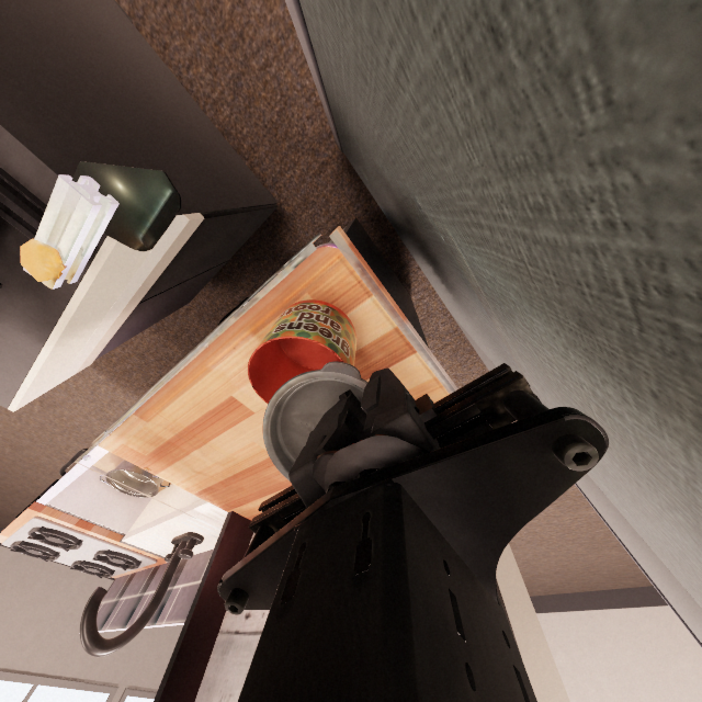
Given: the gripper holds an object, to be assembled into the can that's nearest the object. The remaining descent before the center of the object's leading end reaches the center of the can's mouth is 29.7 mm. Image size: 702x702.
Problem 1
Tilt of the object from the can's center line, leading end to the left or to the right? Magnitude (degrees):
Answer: 7 degrees right
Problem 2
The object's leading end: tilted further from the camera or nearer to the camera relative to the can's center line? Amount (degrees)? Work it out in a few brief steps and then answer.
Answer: Leading end at (330, 429)
10 mm back along its center line: (327, 440)
If it were straight, that would be at (327, 446)
The difference has a component of 4.9 px nearer to the camera
At about 1.32 px/mm, that's 4.9 / 1.32 = 3.7 mm
Its back end leans asin(3.7 / 10) = 22° that way, so its leading end points further from the camera
Answer: 22 degrees further
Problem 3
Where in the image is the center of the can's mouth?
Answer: (299, 381)
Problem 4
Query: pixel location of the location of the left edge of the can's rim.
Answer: (248, 368)
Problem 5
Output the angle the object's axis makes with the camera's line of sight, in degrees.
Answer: 30
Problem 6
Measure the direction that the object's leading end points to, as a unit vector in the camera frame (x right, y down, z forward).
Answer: [0.09, -0.18, 0.98]
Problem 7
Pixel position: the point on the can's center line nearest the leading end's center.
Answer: (285, 420)
